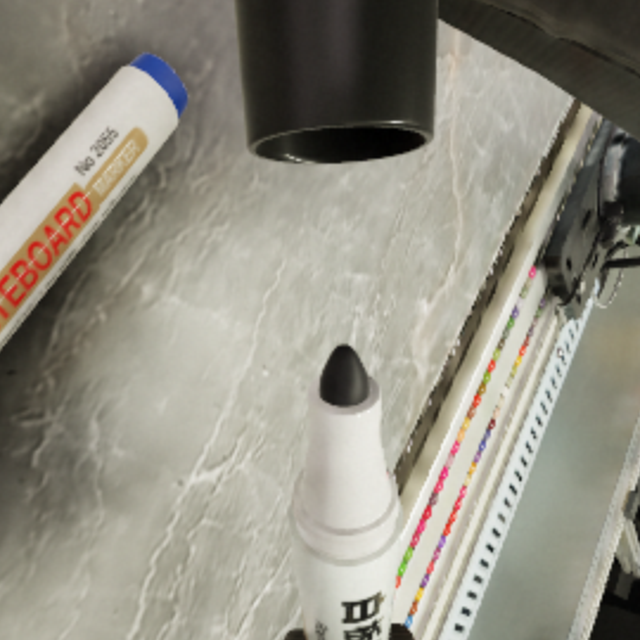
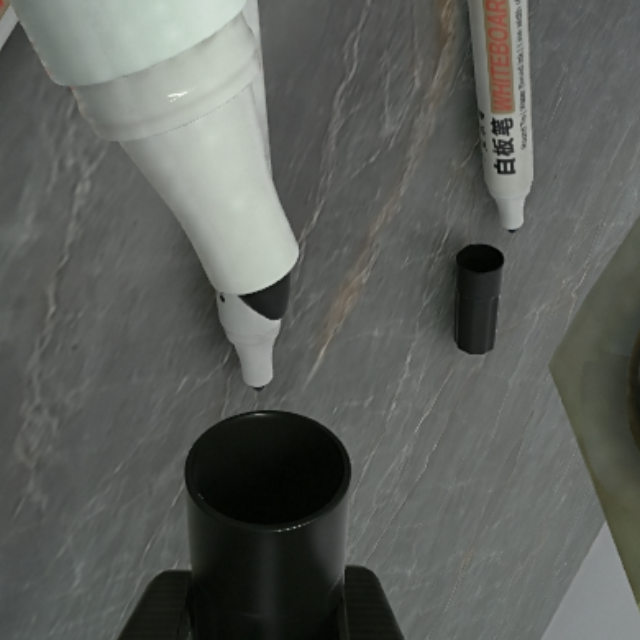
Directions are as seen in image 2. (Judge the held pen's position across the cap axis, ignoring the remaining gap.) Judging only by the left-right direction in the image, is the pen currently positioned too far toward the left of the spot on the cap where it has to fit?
No

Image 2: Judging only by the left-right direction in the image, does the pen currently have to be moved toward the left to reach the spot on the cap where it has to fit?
Yes

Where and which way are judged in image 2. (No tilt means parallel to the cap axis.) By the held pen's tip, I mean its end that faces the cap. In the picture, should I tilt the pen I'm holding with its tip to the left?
Yes
